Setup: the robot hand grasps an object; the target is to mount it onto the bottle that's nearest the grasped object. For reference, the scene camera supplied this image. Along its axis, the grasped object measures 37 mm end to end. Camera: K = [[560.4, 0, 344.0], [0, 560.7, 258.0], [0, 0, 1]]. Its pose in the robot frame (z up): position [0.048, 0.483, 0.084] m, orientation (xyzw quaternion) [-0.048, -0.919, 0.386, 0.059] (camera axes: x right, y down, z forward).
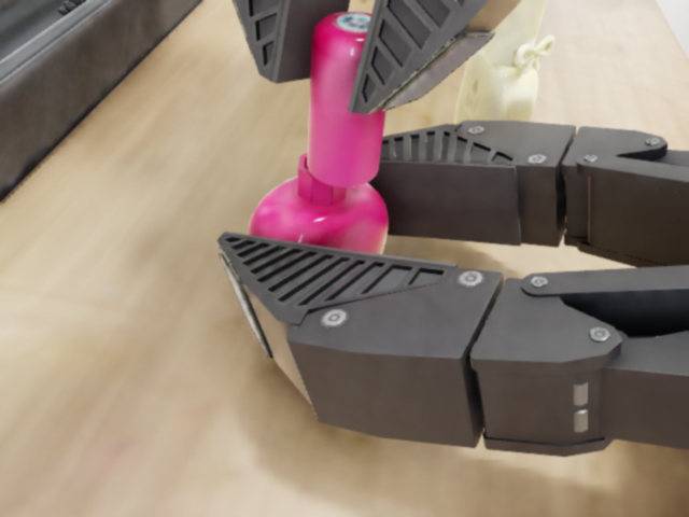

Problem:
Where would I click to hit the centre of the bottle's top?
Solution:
(323, 163)
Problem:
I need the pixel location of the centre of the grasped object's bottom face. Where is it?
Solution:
(342, 166)
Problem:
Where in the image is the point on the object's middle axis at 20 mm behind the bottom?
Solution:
(348, 94)
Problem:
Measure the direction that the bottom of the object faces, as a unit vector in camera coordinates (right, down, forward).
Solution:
[-0.07, 0.70, 0.71]
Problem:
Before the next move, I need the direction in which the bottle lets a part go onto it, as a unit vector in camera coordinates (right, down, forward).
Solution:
[-0.07, 0.72, 0.69]
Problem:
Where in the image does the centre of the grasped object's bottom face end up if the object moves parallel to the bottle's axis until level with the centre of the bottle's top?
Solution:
(342, 172)
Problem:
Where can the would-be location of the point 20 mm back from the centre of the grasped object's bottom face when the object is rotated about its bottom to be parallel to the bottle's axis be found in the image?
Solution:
(348, 93)
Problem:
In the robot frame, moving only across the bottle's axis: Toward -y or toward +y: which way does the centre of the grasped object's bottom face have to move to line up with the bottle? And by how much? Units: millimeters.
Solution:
4.0 mm -y
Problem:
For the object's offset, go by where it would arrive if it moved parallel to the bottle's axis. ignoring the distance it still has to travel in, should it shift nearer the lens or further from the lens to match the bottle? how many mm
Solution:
further from the lens, 3.2 mm
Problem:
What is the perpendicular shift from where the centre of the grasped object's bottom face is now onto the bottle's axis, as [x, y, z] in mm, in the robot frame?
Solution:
[4.3, -4.0, 0.0]
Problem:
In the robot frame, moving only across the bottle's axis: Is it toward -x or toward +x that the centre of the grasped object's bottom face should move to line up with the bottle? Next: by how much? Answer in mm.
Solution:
4.3 mm +x
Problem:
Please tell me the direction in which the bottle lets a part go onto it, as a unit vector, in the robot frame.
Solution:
[0.00, 0.00, -1.00]
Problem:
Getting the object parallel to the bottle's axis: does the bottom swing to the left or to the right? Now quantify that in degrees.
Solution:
0.1° right
